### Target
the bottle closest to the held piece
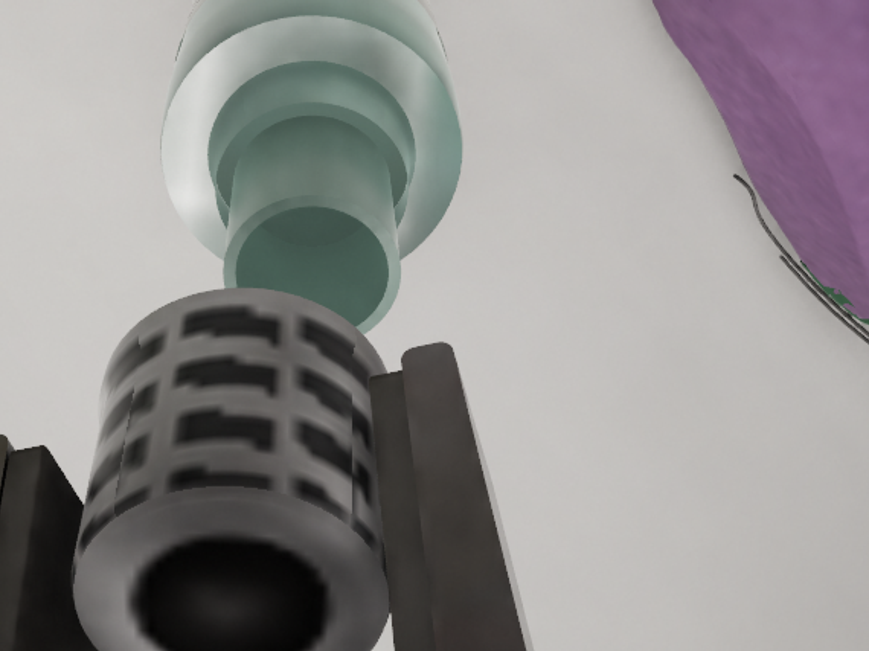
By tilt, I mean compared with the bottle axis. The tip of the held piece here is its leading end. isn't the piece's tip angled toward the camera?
yes
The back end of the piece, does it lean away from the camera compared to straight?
Yes
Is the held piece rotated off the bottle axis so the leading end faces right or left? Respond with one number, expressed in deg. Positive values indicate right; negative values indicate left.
1
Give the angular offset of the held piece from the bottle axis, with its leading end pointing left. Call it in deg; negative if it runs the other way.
-1
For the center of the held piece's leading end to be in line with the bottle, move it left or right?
right
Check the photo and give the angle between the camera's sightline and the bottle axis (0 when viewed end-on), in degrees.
31°
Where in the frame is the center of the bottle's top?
(312, 274)
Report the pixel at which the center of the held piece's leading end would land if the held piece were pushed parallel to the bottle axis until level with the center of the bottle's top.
(257, 265)
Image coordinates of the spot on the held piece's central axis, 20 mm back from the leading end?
(233, 574)
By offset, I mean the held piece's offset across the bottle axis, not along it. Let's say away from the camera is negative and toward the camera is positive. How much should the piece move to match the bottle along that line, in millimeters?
-1.0 mm
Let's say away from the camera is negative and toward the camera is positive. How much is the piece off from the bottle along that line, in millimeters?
+1.0 mm
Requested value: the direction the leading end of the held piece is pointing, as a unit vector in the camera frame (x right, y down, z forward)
[0.02, -0.49, 0.87]
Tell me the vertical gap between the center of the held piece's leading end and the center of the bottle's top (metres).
0.0257 m
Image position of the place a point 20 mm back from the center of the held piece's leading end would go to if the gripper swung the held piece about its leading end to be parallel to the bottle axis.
(236, 558)
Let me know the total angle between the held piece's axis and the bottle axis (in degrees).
5°
